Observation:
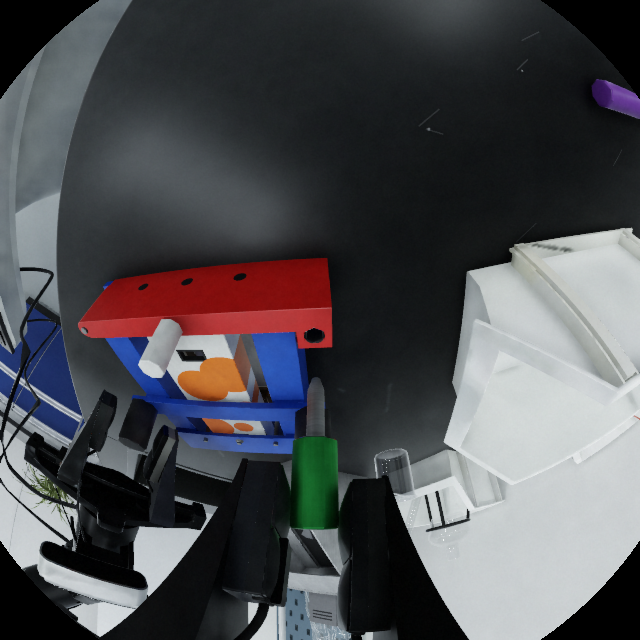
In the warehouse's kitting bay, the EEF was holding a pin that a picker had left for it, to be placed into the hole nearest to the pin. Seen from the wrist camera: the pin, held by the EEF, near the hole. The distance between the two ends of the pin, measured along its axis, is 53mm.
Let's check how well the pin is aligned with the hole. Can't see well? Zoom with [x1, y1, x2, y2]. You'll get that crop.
[210, 210, 430, 430]
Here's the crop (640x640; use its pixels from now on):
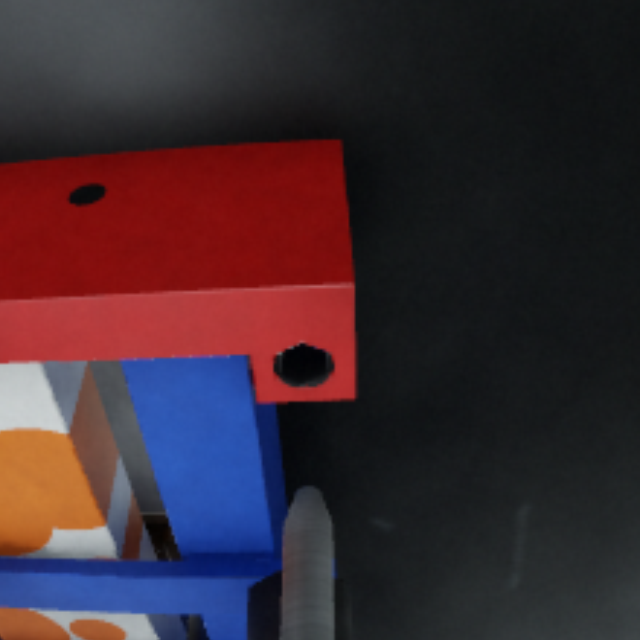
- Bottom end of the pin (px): [308, 490]
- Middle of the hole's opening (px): [303, 367]
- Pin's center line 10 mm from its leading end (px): [307, 562]
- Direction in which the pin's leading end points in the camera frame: [0.00, -0.74, 0.67]
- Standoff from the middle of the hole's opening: 2.66 cm
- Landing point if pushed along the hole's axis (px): [306, 346]
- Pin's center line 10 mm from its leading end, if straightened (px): [309, 558]
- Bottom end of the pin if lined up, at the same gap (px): [305, 510]
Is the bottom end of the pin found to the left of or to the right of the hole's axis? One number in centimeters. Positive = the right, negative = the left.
0.05
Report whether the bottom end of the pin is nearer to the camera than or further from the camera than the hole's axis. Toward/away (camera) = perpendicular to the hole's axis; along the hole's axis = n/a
Nearer
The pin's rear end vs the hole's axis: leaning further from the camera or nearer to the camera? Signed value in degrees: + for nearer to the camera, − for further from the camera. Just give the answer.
-6
